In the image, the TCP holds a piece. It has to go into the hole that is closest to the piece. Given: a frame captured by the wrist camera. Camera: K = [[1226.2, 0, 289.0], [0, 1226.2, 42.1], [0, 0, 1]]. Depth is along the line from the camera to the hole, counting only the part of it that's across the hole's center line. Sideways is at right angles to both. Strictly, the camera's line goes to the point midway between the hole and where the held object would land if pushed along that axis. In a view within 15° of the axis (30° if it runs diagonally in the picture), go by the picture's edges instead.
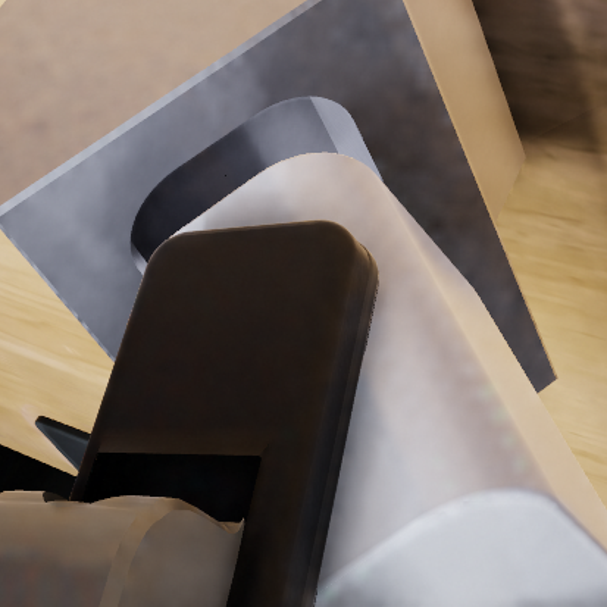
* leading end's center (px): (321,301)
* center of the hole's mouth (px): (286,257)
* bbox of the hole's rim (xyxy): [133, 98, 417, 396]
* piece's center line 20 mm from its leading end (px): (386,446)
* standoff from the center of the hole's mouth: 11.3 mm
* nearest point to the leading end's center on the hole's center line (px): (332,318)
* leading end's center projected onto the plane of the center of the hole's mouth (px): (275,240)

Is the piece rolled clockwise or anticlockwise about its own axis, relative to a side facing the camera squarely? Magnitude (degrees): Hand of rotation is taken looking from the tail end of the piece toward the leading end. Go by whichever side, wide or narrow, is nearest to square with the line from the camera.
15 deg anticlockwise

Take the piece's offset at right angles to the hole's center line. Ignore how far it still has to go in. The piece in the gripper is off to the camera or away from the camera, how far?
To the camera, 3.6 mm.

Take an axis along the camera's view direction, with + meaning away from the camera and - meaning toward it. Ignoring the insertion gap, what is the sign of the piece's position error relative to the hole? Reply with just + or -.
-

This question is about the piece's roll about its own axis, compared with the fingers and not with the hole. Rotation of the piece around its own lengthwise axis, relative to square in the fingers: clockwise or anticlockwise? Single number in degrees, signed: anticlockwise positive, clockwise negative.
1

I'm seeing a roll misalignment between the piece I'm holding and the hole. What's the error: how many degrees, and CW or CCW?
10° CCW

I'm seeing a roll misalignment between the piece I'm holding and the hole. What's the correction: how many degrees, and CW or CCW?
10° CW
